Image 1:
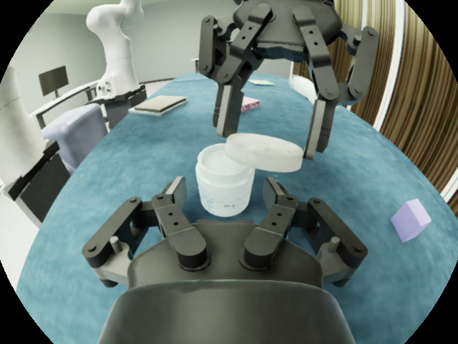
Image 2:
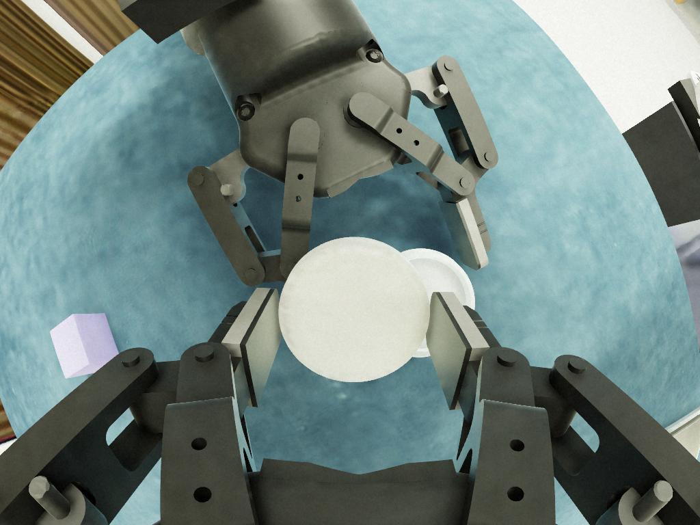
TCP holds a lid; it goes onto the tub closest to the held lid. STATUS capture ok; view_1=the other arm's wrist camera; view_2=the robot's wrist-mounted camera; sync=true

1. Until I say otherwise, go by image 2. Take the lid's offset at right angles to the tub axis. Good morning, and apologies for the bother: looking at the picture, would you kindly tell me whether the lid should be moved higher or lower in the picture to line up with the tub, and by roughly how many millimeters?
Higher, by 0.8 mm
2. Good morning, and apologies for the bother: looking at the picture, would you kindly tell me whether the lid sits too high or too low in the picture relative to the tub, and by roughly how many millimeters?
Too low, by 0.8 mm
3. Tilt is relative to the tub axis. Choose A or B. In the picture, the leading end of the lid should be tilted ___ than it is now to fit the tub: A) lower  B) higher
A
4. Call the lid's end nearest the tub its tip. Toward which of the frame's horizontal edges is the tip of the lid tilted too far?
Toward the top edge
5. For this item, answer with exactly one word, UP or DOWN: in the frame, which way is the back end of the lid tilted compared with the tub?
DOWN
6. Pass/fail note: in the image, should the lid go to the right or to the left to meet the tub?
To the right
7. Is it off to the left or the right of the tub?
left
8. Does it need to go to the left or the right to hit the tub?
right
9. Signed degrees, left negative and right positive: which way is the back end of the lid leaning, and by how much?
+2°
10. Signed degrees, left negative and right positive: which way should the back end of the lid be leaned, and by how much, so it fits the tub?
-2°
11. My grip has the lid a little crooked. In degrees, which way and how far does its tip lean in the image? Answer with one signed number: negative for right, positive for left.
2°
